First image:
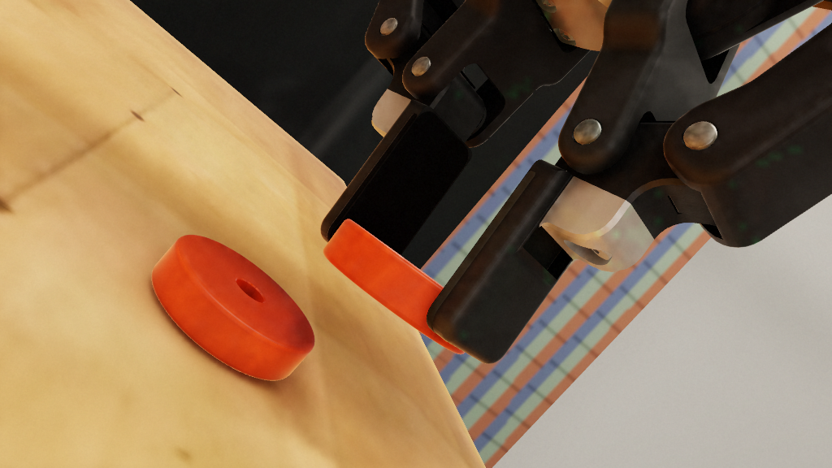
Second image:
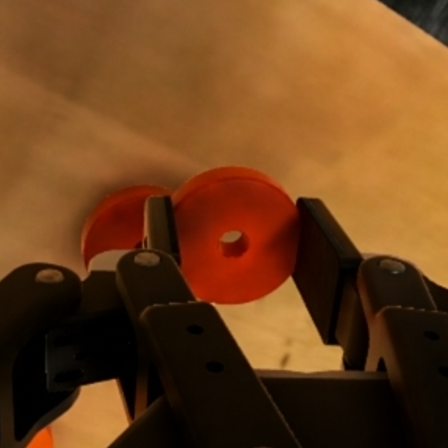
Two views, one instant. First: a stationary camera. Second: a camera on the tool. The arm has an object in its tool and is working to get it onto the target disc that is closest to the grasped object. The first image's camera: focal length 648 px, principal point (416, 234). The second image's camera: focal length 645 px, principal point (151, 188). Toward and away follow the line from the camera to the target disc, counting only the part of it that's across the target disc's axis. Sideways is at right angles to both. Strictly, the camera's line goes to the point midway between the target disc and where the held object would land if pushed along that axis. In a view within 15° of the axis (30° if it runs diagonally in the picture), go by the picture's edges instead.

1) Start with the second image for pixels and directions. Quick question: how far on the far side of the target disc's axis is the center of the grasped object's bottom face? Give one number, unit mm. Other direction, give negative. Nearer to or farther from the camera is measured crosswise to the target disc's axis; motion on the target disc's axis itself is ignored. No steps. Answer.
-5.3
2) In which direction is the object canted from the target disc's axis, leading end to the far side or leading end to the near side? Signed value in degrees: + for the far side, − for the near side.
5
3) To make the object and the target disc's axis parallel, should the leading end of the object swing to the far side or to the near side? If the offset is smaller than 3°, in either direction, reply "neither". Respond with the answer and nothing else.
Near side
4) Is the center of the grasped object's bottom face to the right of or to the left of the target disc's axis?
Right
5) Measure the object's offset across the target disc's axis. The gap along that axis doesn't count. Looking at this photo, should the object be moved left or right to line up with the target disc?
It should be moved left.
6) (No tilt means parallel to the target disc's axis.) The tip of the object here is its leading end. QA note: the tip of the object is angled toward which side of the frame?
Right
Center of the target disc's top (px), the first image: (250, 289)
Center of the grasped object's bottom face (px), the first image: (391, 303)
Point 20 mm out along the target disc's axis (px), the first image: (311, 221)
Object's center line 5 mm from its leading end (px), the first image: (405, 284)
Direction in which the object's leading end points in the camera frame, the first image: [-0.59, 0.81, -0.03]
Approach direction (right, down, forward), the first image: [-0.67, 0.74, 0.08]
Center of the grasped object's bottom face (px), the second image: (228, 229)
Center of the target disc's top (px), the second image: (145, 252)
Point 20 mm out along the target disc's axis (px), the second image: (158, 286)
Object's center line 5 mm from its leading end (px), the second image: (231, 237)
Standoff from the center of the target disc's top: 18.7 mm
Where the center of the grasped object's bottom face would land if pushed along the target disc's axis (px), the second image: (210, 202)
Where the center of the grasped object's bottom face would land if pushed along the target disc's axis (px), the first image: (334, 367)
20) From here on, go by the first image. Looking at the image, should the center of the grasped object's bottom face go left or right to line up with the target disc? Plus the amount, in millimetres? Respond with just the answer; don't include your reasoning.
24.4 mm left
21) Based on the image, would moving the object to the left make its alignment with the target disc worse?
No
